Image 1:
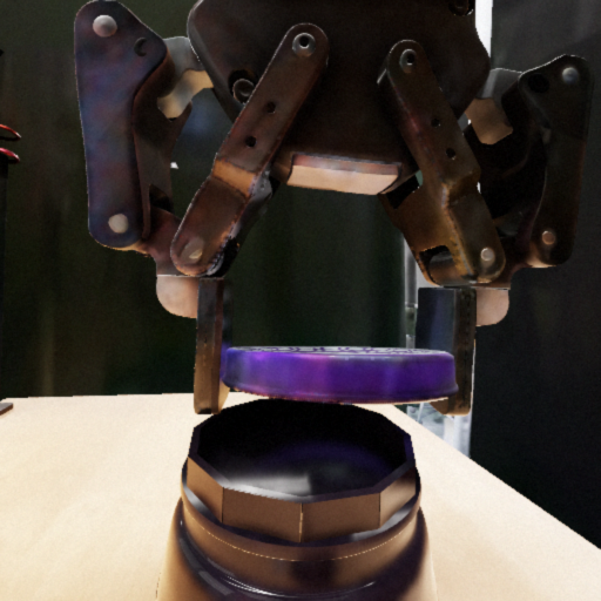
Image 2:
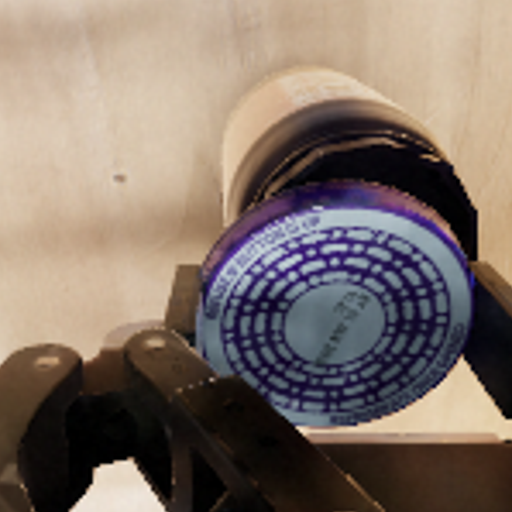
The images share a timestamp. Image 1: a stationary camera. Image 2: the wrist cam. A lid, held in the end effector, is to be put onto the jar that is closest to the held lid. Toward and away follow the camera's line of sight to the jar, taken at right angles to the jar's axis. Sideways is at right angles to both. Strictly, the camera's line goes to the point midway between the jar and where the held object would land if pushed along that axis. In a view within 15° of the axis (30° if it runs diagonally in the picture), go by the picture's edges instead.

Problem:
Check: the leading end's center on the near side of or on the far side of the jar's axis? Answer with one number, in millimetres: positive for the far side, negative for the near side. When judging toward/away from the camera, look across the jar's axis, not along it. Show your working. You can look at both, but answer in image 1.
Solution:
Image 1: leading end at [335, 381], jar at [301, 430]
Image 2: leading end at [329, 306], jar at [364, 258]
Let g be the gap along the axis, d the offset away from image 1's camera, and s the offset to the right in image 1
s ≈ 9.2 mm
In image 1 it looks 14.2 mm out along the axis: 0.92 g + 0.4 d - 0.02 s = 14.2
In image 2 it looks -13.0 mm across the axis (right is positive): -0.64 d - 0.77 s = -13.0
Solving: g = 11.6 mm, d = 9.2 mm
Answer: +9.2

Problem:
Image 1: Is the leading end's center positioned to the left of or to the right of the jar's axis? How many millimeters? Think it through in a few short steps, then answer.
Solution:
Leading end at [335, 381], jar at [301, 430]
Gap along the axis ≈ 11.7 mm
Pushed straight on, it lands at [333, 419]
Its miss has a component of 31.6 px right
Scale that way ≈ 3.45 px/mm
Offset = 31.6 / 3.45 = 9.2 mm
Answer: Right, 9.2 mm

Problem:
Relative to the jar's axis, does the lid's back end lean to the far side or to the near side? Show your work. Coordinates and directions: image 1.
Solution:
Leading end at [335, 381]
10 mm back along its center line: [335, 348]
If it were straight, that would be at [336, 348]
The difference has a component of 0.7 px to the far side
At about 0.54 px/mm, that's 0.7 / 0.54 = 1.3 mm
Its back end leans asin(1.3 / 10) = 7° that way, so its leading end points to the near side
Answer: Far side

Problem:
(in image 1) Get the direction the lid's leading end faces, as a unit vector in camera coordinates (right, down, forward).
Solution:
[-0.02, 0.99, -0.13]

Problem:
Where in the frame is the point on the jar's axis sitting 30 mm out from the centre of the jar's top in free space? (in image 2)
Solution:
[394, 311]

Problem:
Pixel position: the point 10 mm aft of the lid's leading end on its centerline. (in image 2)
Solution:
[335, 330]

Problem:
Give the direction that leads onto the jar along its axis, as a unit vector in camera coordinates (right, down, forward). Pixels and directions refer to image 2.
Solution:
[0.00, -0.41, 0.91]

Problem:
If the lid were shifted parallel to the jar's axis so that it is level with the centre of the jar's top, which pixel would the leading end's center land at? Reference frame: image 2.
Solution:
[321, 286]
